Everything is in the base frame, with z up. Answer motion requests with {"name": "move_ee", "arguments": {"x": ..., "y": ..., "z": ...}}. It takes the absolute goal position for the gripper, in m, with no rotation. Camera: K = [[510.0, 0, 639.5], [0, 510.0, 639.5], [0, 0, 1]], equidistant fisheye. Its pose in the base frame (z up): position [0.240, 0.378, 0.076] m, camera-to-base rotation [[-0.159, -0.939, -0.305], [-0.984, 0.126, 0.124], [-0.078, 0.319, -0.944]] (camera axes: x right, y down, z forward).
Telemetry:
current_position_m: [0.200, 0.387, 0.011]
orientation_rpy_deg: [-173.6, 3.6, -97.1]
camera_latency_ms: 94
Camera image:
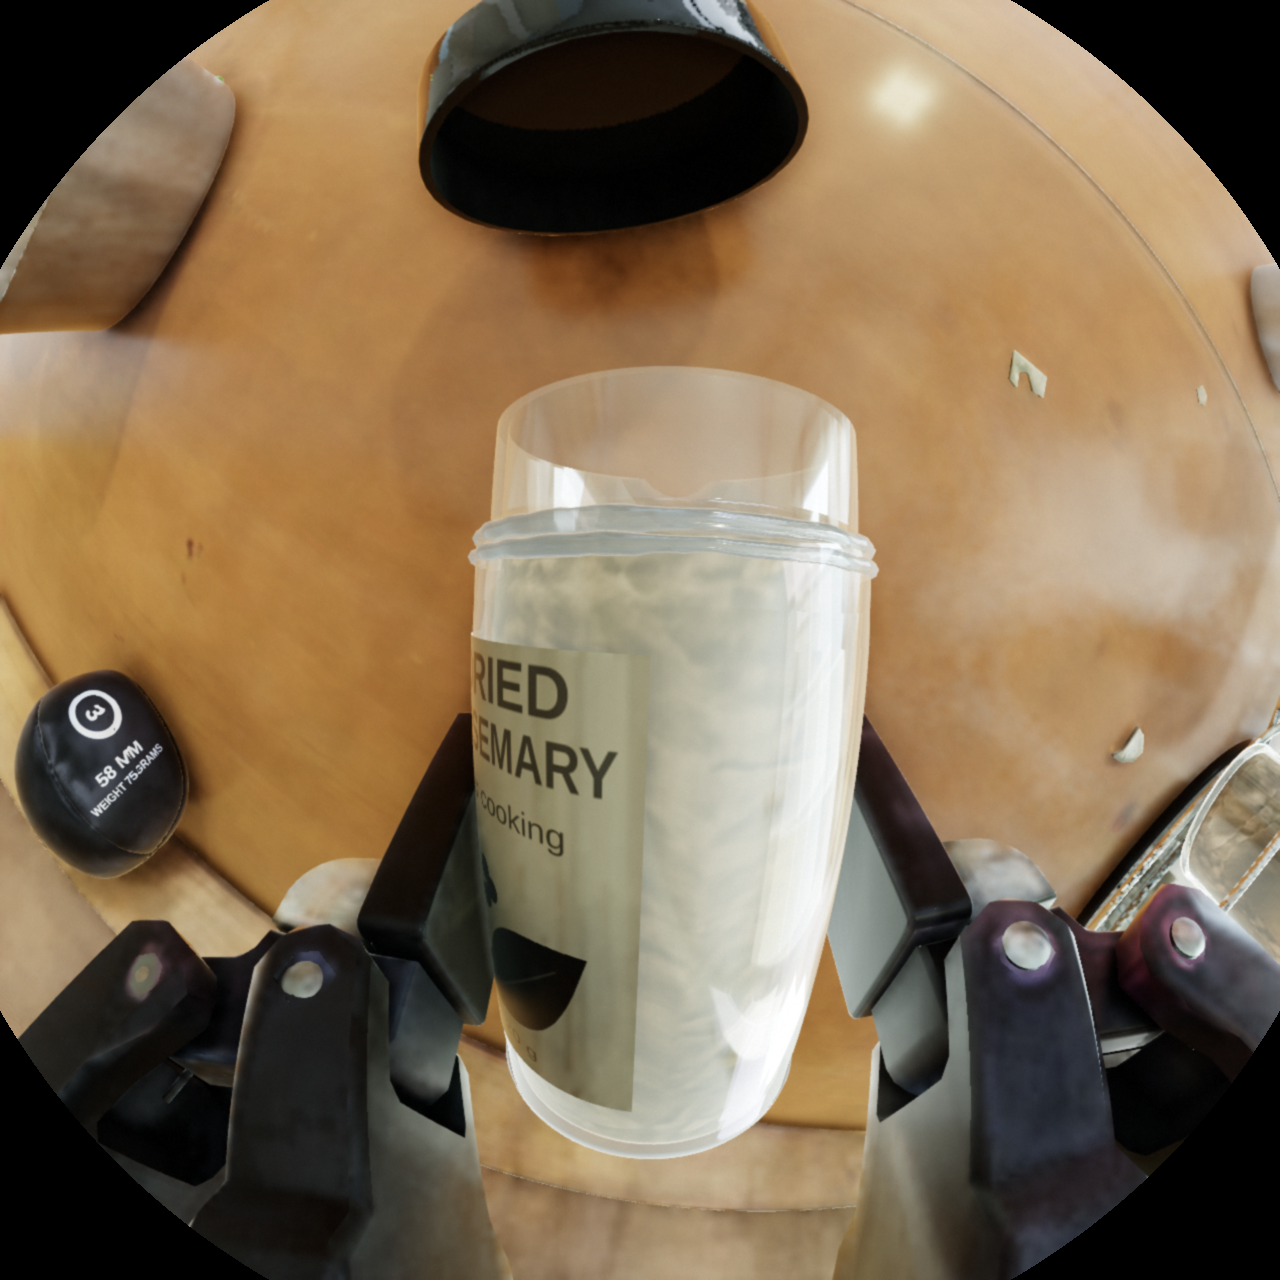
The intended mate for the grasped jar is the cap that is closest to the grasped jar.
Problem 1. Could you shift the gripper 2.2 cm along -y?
{"name": "move_ee", "arguments": {"x": 0.200, "y": 0.365, "z": 0.011}}

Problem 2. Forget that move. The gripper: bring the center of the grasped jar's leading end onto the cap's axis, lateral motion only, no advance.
{"name": "move_ee", "arguments": {"x": 0.200, "y": 0.388, "z": 0.016}}
